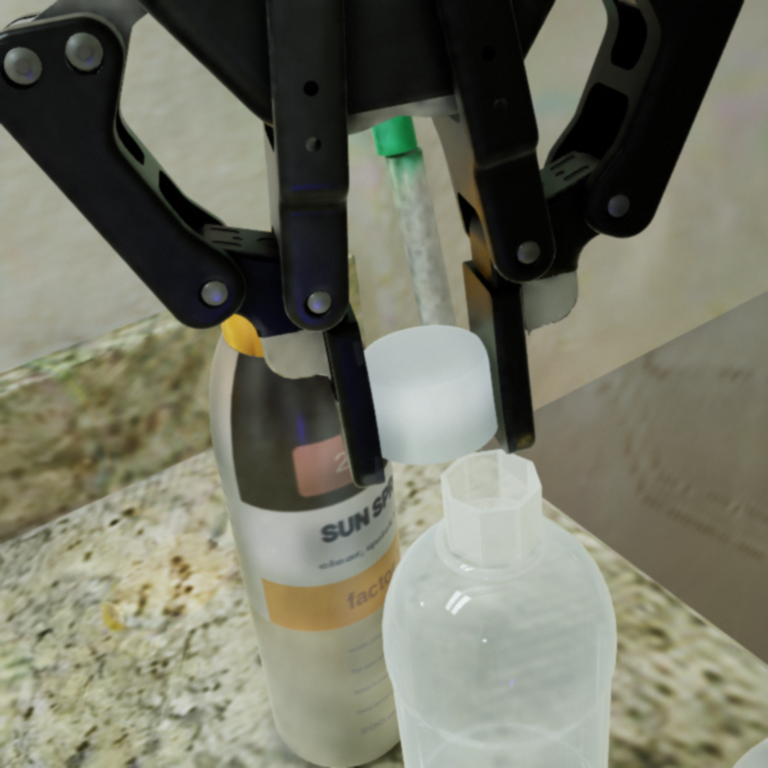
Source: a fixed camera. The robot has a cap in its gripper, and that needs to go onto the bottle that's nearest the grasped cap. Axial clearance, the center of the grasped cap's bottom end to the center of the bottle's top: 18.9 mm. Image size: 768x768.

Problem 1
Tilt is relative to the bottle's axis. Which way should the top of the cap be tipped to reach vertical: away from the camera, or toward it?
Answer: toward
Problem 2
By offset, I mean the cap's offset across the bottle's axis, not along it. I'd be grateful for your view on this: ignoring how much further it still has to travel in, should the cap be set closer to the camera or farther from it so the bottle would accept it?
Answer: farther
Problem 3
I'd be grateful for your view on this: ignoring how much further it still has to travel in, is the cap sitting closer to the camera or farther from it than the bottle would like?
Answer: closer
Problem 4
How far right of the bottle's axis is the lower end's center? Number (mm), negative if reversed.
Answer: -12.0
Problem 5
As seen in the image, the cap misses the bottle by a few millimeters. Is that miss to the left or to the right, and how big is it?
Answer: To the left, 12.0 mm
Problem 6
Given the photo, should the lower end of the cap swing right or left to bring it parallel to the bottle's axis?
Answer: left
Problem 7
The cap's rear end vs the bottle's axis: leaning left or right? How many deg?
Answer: left, 3°
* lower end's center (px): (432, 429)
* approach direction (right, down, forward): [0.10, 0.82, 0.56]
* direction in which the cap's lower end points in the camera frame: [0.15, 0.88, 0.46]
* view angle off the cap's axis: 60°
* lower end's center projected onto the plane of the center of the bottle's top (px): (438, 494)
